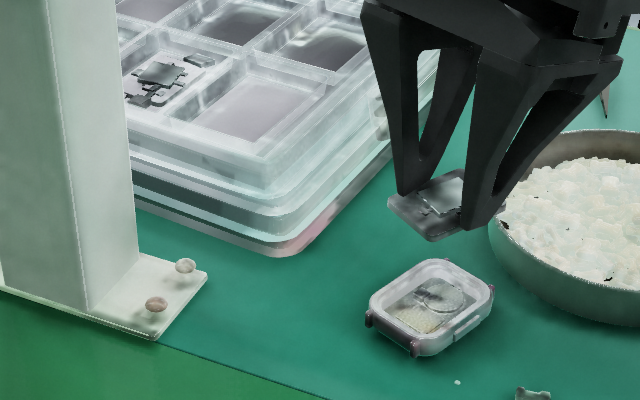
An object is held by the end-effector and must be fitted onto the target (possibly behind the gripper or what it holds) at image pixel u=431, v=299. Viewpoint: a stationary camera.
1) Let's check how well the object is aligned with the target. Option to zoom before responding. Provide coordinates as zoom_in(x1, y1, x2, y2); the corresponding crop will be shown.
zoom_in(260, 120, 540, 400)
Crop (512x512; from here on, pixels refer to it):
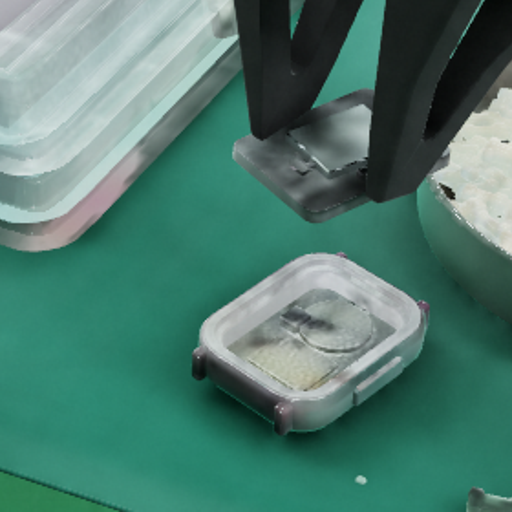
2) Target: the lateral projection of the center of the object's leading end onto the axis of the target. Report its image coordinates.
(322, 207)
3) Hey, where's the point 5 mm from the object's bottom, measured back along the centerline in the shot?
(342, 140)
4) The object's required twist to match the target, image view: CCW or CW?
CCW
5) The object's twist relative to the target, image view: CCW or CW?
CW
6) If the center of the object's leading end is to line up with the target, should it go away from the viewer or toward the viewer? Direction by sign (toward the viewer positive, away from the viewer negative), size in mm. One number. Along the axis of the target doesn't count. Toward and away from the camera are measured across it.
+17
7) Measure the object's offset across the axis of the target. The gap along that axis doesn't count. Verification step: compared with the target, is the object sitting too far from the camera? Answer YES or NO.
YES
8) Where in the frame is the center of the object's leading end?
(341, 159)
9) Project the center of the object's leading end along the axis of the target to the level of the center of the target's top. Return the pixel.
(331, 278)
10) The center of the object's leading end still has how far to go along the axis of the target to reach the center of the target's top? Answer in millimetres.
32 mm
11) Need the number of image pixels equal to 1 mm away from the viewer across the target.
3.1
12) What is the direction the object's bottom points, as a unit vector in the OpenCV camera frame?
[0.00, 0.80, 0.60]
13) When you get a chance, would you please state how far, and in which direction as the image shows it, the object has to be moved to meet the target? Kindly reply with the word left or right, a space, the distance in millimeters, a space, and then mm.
left 3 mm
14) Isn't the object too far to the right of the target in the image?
Yes
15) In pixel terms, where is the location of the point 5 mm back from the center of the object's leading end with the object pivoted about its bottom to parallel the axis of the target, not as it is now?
(342, 140)
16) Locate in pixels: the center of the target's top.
(312, 327)
